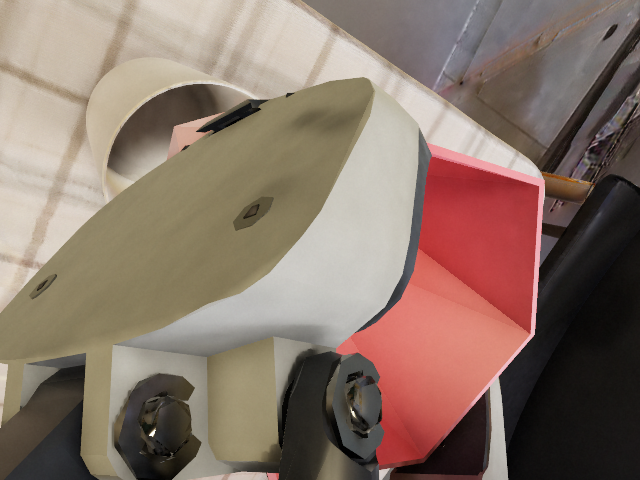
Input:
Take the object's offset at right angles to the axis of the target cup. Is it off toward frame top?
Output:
Yes

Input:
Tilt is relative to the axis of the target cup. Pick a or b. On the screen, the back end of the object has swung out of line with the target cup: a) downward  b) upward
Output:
b

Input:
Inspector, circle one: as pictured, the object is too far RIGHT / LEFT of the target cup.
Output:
Right
